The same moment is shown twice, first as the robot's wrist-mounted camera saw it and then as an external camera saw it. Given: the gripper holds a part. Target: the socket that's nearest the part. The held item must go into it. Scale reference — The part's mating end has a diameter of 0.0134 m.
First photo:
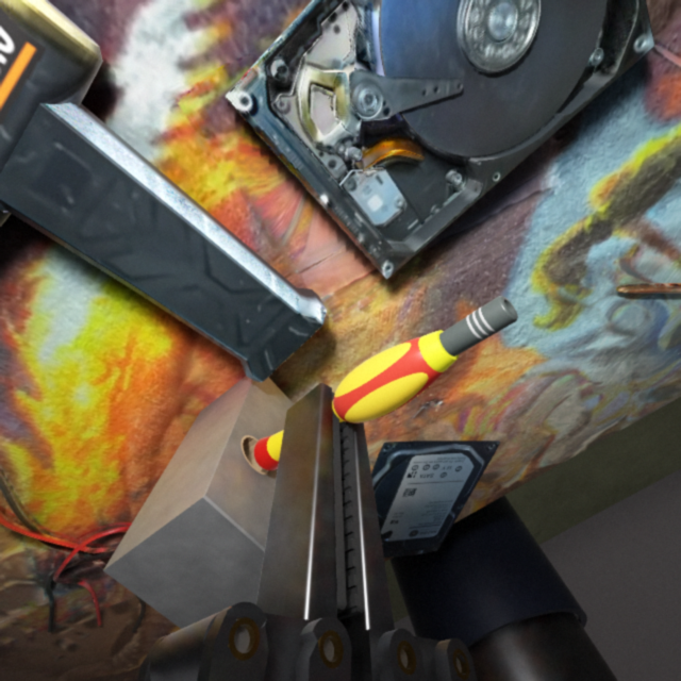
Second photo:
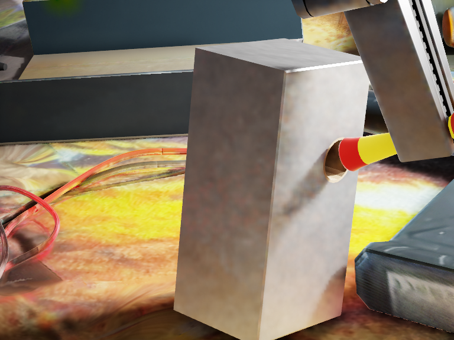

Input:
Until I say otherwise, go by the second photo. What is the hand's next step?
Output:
Tilt the part's back end 26.6° down in the image, pivoting on its leading end. Move the part 3 mm down in the image and 2 mm away from the camera. Then push it straight in.
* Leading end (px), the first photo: [266, 455]
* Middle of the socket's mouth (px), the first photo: [256, 454]
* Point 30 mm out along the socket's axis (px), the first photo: [313, 413]
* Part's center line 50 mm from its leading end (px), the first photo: [347, 406]
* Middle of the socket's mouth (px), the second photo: [338, 160]
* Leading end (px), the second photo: [346, 155]
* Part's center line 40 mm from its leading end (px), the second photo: [435, 131]
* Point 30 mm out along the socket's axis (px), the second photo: [400, 179]
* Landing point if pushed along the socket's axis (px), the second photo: [336, 152]
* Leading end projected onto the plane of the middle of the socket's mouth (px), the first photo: [258, 461]
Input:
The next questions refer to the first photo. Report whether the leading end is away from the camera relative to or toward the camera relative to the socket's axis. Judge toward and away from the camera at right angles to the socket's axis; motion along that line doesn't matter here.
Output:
Toward
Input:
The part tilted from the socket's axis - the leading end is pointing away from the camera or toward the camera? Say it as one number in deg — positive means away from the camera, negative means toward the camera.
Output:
+26.5
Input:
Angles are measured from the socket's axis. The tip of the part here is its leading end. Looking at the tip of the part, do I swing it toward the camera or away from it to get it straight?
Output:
Toward
